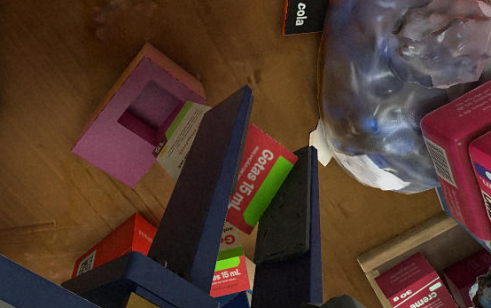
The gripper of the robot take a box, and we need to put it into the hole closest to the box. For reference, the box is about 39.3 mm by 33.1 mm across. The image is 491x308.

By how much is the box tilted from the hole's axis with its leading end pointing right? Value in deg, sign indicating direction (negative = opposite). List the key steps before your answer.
Leading end at (190, 140)
50 mm back along its center line: (216, 157)
If it were straight, that would be at (196, 184)
The difference has a component of 20.3 px right
At about 1.97 px/mm, that's 20.3 / 1.97 = 10.3 mm
Its tail end leans asin(10.3 / 50) = 12° that way, so its leading end points left
Answer: -12
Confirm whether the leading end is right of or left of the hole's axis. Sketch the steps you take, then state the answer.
Leading end at (190, 140), hole at (153, 114)
Gap along the axis ≈ 37.6 mm
Pushed straight in, it lands at (187, 117)
Its miss has a component of 33.9 px right
Scale that way ≈ 1.42 px/mm
Offset = 33.9 / 1.42 = 23.9 mm
Answer: right
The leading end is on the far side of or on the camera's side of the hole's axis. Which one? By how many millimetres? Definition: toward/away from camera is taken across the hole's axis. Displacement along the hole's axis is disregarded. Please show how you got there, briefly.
Leading end at (190, 140), hole at (153, 114)
Gap along the axis ≈ 37.6 mm
Pushed straight in, it lands at (187, 117)
Its miss has a component of 5.0 px away from the camera
Scale that way ≈ 1.3 px/mm
Offset = 5.0 / 1.3 = 3.8 mm
Answer: far side, 3.8 mm
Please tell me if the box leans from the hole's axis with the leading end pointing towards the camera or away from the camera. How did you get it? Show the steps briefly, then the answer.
Leading end at (190, 140)
50 mm back along its center line: (216, 157)
If it were straight, that would be at (196, 184)
The difference has a component of 22.6 px towards the camera
At about 1.72 px/mm, that's 22.6 / 1.72 = 13.1 mm
Its tail end leans asin(13.1 / 50) = 15° that way, so its leading end points away from the camera
Answer: away
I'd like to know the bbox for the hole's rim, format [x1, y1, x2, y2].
[116, 78, 189, 147]
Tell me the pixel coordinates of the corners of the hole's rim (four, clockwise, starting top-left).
(150, 78), (189, 106), (155, 147), (116, 121)
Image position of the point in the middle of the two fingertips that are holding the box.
(260, 133)
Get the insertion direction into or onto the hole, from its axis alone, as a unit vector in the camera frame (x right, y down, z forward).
[-0.12, -0.37, 0.92]
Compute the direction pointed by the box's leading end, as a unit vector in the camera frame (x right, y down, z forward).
[-0.32, -0.10, 0.94]
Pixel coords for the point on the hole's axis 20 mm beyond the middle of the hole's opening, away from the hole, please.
(152, 125)
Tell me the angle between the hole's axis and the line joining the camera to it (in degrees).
22°
